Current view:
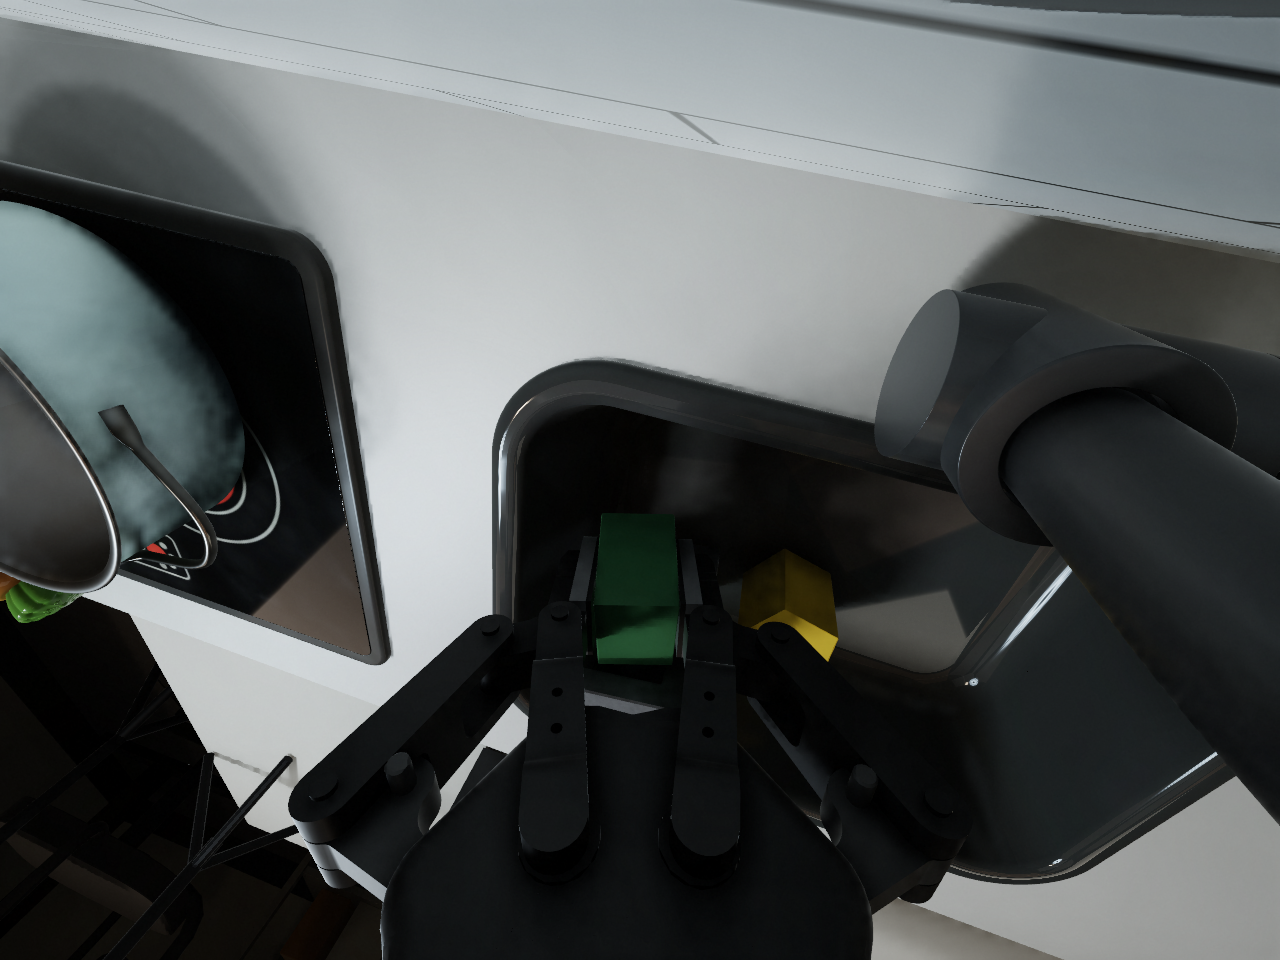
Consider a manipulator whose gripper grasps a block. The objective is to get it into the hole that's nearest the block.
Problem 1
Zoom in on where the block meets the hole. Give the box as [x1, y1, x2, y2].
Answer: [510, 450, 750, 690]
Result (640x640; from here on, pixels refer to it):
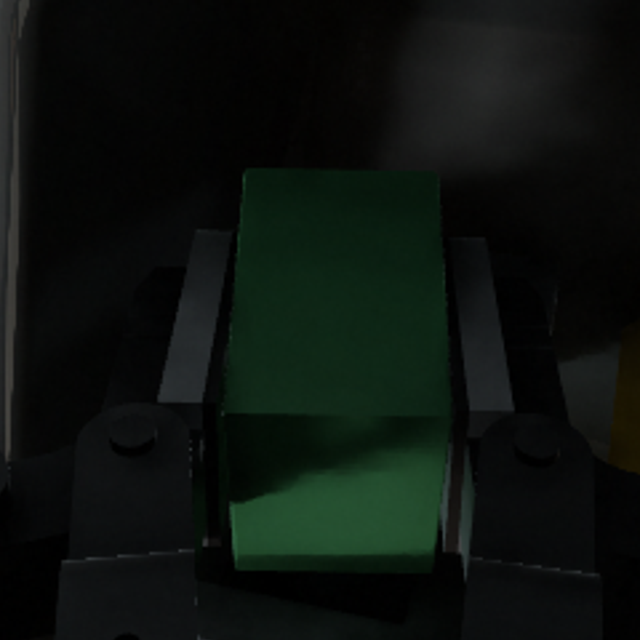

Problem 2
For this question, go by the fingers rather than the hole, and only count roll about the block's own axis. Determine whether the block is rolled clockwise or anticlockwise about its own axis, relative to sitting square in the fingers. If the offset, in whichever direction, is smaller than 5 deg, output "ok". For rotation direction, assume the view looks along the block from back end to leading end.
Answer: ok

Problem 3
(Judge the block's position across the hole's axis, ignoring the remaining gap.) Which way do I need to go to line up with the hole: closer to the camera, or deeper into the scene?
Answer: Closer to the camera.

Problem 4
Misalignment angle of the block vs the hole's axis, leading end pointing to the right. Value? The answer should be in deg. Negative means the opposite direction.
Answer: 0

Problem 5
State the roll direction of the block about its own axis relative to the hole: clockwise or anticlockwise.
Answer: Anticlockwise

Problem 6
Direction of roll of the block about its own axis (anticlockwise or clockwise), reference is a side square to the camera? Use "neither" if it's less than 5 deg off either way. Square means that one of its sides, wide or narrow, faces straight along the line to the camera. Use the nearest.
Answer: neither

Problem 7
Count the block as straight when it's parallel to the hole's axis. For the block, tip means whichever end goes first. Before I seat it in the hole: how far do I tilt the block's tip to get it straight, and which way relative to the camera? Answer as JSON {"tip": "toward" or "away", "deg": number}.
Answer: {"tip": "toward", "deg": 12}

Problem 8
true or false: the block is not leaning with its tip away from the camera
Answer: false
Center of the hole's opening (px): [333, 483]
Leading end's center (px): [335, 444]
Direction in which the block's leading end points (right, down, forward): [-0.02, 0.74, 0.67]
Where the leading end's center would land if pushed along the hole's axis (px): [335, 473]
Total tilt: 12 deg
